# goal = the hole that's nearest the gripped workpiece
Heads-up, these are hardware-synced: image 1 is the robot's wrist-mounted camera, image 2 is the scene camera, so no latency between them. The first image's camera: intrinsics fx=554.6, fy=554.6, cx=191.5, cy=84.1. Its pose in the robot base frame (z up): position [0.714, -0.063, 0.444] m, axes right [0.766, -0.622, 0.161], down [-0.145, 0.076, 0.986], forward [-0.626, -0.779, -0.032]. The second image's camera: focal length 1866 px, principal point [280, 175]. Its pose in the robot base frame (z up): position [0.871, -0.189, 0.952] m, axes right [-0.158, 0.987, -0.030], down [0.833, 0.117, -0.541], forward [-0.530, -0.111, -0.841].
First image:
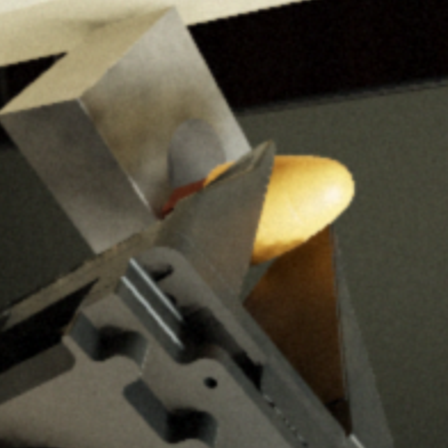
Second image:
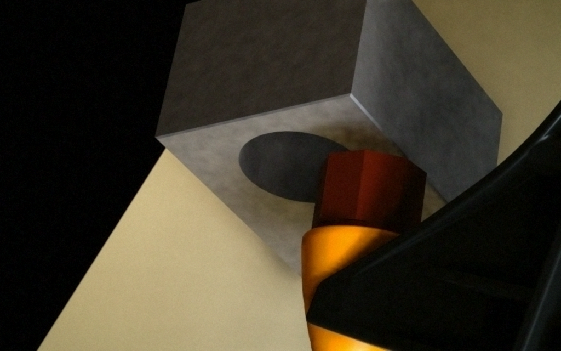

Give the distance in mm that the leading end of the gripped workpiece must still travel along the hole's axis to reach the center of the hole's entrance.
10.3 mm
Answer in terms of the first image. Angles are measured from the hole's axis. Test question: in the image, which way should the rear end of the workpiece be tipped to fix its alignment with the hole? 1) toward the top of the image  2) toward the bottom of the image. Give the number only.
2
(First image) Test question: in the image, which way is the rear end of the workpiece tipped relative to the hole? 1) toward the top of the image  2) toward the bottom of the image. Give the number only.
1
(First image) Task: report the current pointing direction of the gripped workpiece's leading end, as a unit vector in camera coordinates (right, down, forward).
[-0.69, 0.38, 0.61]
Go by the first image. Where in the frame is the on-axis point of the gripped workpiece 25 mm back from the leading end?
[240, 212]
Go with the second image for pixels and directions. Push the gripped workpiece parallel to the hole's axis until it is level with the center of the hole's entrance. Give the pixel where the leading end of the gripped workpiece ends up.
[378, 139]
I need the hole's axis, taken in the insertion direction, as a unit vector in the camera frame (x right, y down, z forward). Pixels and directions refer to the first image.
[-0.77, 0.15, 0.63]
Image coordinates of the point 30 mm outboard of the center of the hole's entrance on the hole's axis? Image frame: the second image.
[286, 251]
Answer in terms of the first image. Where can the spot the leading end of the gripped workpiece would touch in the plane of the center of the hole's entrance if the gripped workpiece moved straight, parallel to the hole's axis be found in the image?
[170, 227]
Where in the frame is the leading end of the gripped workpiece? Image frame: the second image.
[373, 168]
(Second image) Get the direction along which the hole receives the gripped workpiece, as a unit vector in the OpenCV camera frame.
[0.16, -0.83, 0.53]
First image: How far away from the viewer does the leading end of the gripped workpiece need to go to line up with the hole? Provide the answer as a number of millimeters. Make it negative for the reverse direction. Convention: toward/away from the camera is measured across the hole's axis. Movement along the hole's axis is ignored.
18.6
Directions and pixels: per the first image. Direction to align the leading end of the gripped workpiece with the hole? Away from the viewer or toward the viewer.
away
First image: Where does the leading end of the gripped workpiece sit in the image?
[190, 228]
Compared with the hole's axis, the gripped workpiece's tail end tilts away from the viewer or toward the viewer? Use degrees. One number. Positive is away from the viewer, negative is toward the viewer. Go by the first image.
-4
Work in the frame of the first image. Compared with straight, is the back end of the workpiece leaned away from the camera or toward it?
Toward the camera
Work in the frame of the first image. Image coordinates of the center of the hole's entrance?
[198, 164]
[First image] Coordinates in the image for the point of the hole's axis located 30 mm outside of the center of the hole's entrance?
[257, 160]
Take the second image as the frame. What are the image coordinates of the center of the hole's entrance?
[301, 168]
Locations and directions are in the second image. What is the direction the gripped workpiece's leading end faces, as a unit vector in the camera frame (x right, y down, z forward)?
[0.13, -0.94, 0.31]
